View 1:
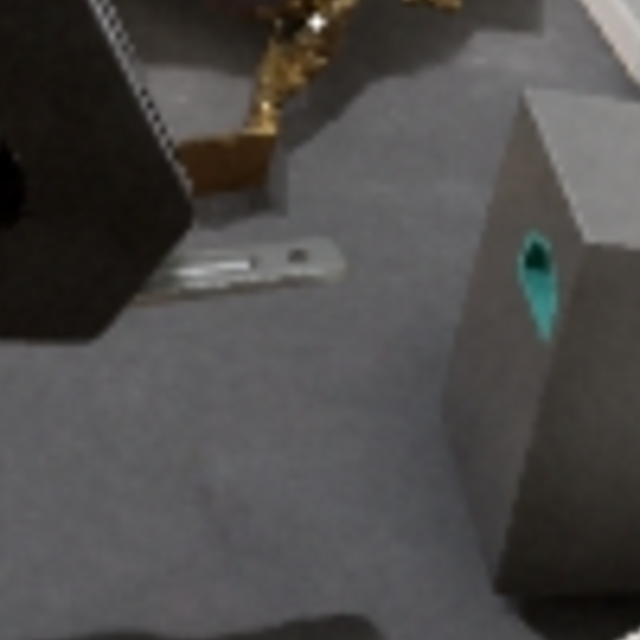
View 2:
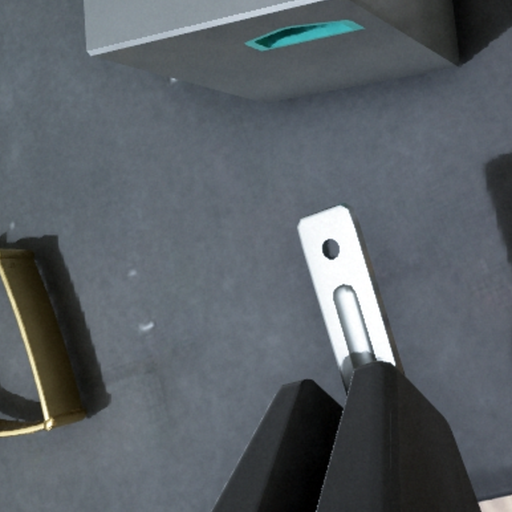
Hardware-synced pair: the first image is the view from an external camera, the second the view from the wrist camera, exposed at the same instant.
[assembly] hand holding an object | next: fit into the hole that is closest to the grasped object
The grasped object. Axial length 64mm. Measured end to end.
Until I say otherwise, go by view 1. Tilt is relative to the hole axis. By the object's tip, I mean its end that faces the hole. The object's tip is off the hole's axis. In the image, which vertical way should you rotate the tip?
Down

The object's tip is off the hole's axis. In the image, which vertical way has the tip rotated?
Up

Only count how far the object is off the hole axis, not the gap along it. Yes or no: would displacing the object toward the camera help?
No

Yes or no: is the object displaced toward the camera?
Yes

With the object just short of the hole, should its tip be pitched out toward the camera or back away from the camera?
Out toward the camera
